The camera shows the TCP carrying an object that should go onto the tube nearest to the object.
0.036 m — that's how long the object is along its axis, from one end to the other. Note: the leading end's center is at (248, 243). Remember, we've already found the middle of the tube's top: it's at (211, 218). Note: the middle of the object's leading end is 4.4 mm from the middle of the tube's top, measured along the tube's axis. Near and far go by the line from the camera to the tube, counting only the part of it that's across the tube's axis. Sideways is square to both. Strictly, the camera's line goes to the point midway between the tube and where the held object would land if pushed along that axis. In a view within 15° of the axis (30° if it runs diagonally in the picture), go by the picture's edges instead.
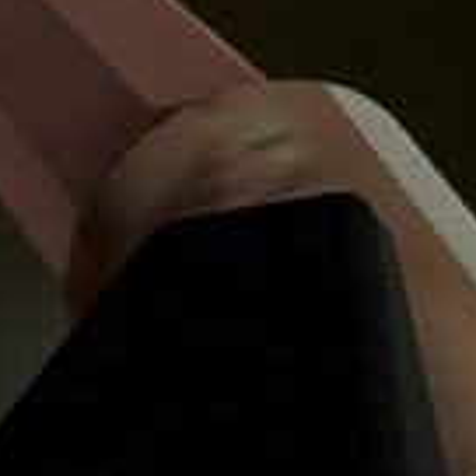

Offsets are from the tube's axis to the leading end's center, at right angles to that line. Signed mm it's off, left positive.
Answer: -0.7 mm

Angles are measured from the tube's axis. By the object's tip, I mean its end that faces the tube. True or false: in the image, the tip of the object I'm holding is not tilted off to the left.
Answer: True
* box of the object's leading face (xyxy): [59, 75, 419, 403]
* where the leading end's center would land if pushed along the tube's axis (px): (218, 212)
